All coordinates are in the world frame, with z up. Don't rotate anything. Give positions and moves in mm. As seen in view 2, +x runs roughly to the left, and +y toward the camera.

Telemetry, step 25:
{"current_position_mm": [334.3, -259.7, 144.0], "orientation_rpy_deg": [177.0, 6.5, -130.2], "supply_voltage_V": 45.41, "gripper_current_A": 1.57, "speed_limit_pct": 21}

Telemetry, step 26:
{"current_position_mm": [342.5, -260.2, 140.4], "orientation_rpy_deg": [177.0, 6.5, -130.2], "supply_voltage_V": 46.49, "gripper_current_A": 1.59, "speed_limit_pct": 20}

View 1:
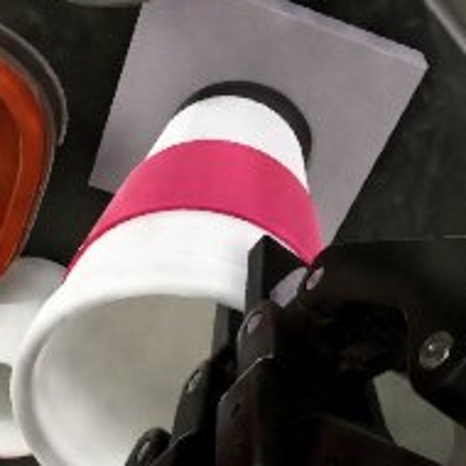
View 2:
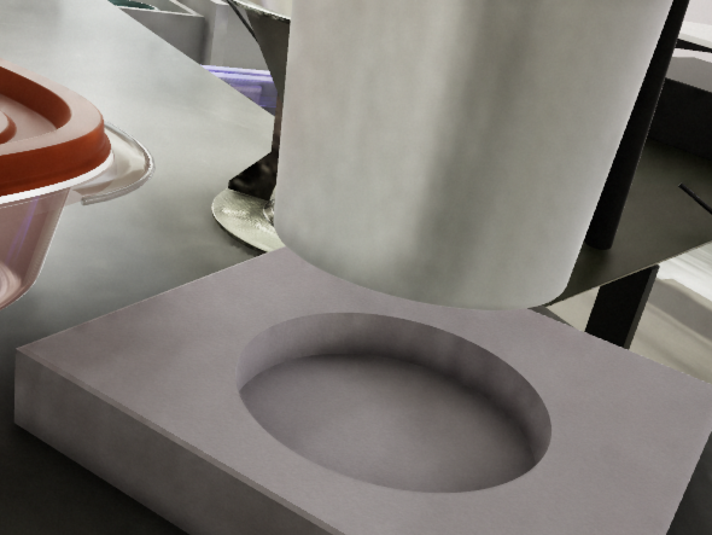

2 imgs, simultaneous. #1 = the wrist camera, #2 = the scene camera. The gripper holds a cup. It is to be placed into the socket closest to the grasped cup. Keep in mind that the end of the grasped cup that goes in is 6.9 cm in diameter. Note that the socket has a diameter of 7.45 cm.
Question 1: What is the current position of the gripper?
[342.5, -260.2, 140.4]
